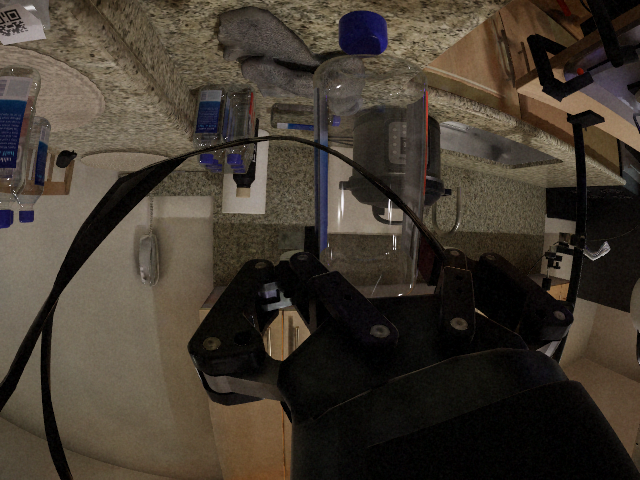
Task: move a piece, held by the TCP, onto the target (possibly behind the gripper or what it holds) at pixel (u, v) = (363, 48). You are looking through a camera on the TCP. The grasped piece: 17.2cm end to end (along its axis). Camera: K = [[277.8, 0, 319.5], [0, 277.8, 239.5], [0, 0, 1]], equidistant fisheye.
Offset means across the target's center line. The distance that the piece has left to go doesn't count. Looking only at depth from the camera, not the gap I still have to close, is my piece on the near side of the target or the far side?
It's on the near side.
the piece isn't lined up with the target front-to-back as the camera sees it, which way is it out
forward, toward the camera
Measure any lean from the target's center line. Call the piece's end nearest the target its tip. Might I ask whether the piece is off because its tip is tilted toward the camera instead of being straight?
Yes
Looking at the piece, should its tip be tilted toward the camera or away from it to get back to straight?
away
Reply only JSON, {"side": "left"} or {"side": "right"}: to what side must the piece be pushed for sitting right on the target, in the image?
{"side": "left"}
